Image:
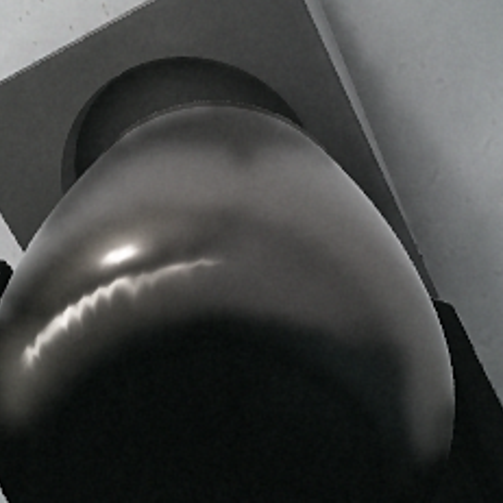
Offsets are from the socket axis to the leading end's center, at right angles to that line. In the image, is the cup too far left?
No

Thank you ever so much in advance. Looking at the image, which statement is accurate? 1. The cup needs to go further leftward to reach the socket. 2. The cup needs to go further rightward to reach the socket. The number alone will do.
1

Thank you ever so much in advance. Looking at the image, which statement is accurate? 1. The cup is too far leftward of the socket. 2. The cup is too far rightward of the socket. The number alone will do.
2

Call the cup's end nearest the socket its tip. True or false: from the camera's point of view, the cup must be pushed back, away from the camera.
False

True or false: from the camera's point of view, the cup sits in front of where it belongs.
False

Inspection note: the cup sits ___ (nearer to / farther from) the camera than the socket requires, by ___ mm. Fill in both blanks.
Farther from, 2.4 mm

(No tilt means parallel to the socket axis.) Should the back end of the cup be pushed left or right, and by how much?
Left, 6°

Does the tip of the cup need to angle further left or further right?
Further right
